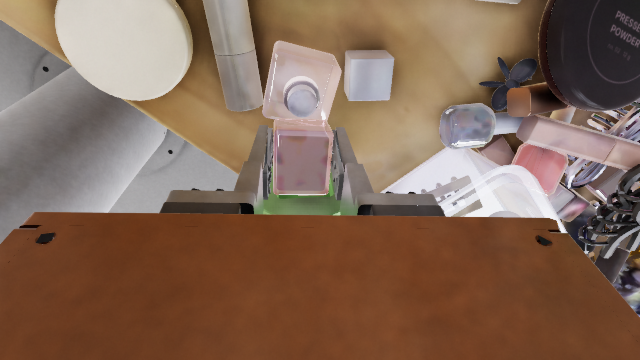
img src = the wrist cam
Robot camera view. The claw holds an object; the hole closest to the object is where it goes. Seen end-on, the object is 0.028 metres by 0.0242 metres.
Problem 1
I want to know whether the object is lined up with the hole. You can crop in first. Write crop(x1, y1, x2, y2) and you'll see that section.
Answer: crop(230, 90, 370, 230)
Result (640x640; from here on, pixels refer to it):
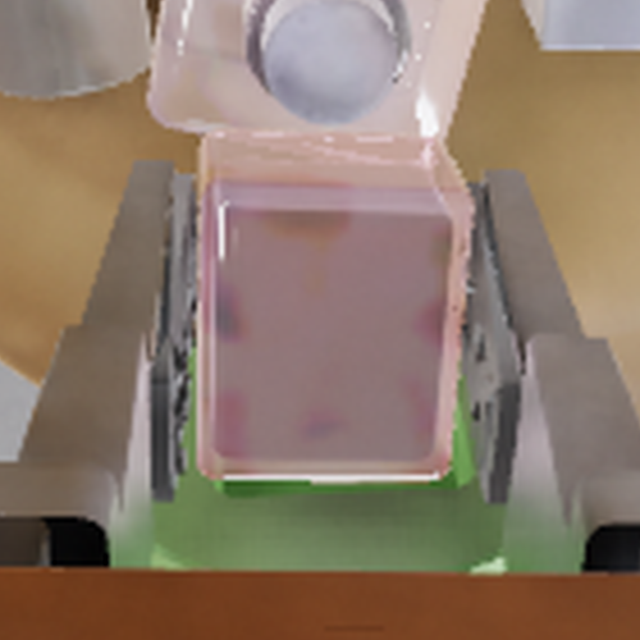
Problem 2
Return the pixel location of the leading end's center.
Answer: [317, 437]
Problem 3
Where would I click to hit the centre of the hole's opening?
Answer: [340, 430]
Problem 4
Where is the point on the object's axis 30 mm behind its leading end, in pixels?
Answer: [331, 187]
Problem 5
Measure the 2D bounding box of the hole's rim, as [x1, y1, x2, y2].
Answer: [213, 369, 476, 498]
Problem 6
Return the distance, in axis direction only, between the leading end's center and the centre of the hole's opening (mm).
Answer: 5.1 mm
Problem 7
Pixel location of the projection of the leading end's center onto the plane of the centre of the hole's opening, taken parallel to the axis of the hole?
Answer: [319, 473]
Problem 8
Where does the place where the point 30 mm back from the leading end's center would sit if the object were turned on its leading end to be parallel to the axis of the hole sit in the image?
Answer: [310, 200]
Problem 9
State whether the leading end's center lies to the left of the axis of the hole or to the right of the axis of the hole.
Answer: Left
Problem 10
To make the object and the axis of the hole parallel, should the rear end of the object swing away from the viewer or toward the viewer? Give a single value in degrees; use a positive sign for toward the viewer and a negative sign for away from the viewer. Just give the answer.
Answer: 7.4
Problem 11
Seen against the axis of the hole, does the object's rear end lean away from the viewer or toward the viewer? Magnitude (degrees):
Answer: Away, 7.4°
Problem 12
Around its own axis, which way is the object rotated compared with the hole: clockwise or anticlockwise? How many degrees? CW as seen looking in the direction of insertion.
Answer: Anticlockwise, 1.9°
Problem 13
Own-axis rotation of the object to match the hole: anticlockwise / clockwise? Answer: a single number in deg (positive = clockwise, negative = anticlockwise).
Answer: 1.9
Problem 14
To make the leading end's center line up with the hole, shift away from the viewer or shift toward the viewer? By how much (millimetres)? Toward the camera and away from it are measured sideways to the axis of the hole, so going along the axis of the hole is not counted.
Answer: Away, 9.2 mm
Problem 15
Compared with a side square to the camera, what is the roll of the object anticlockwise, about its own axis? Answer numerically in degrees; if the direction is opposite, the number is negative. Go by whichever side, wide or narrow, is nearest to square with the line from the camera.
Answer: 5.4
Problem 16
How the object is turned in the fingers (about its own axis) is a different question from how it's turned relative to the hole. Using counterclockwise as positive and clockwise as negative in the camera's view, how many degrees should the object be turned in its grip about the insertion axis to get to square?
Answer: -3.2°
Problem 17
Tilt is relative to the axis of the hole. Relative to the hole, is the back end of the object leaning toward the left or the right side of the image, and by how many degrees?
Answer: Toward the right side, 4.3 degrees
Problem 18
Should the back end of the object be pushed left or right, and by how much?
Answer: Left, 4.3°
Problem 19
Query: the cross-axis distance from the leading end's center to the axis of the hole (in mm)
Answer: 9.6 mm
